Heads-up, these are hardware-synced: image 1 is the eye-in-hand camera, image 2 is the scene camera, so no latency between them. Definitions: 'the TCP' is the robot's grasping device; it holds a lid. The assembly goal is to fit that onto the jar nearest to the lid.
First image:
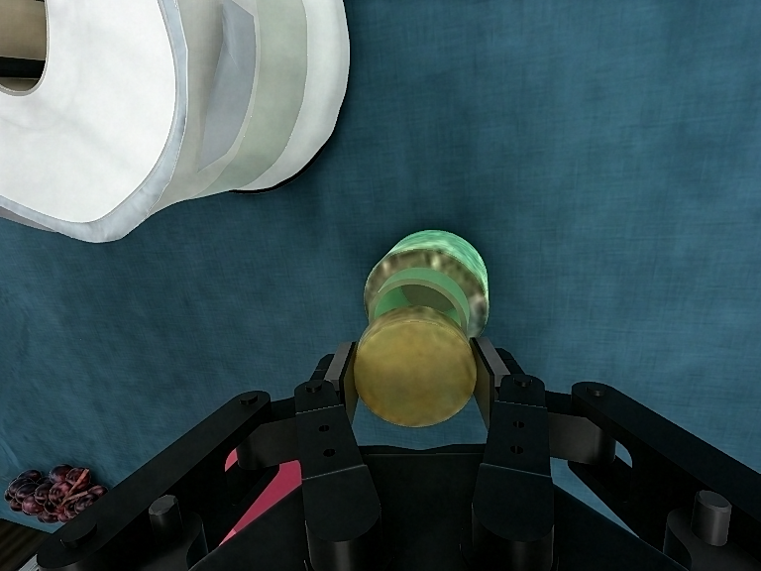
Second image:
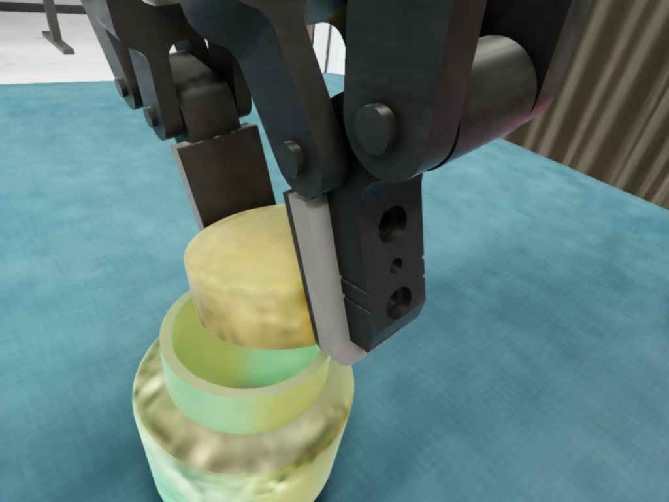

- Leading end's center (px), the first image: [413, 357]
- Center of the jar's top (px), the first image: [416, 324]
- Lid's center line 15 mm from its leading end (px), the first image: [414, 377]
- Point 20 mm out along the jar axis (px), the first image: [405, 350]
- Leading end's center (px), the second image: [291, 289]
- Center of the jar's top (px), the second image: [250, 326]
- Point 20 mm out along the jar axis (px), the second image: [251, 261]
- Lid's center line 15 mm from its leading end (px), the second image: [285, 236]
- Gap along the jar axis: 7.2 mm
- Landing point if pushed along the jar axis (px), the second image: [289, 310]
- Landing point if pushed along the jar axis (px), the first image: [416, 348]

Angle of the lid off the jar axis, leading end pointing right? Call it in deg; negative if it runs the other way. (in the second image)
10.0

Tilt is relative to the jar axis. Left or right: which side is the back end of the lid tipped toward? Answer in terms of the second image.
Left

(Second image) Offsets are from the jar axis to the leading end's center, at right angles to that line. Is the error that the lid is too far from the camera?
Yes

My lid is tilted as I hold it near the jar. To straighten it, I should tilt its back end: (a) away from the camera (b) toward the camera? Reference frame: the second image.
b

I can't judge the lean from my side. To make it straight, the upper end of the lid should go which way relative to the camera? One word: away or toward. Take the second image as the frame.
toward
